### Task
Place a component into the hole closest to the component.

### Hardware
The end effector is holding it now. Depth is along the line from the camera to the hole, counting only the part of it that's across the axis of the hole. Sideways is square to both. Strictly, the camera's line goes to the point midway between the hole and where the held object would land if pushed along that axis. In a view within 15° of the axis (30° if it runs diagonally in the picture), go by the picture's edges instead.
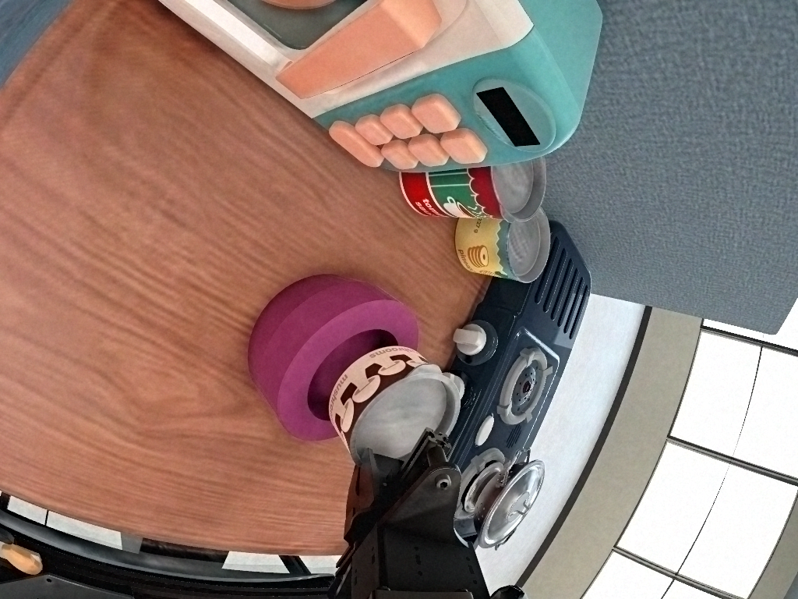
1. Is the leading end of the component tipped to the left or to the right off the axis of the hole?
right

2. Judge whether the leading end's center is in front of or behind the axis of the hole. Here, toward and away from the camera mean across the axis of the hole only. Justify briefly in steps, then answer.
Leading end at (381, 395), hole at (356, 377)
Gap along the axis ≈ 18.1 mm
Pushed straight in, it lands at (362, 377)
Its miss has a component of 3.8 px away from the viewer
Scale that way ≈ 0.91 px/mm
Offset = 3.8 / 0.91 = 4.2 mm
=> behind

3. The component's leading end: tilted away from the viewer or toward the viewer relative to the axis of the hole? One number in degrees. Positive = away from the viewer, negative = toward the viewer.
16

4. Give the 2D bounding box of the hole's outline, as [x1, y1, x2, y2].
[307, 329, 398, 420]

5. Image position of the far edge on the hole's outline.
(376, 397)

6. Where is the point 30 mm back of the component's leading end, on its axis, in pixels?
(407, 425)

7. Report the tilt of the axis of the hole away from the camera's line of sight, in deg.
57°

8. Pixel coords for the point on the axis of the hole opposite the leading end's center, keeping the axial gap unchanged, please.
(375, 396)

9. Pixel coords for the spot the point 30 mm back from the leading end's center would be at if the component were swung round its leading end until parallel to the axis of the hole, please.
(416, 428)
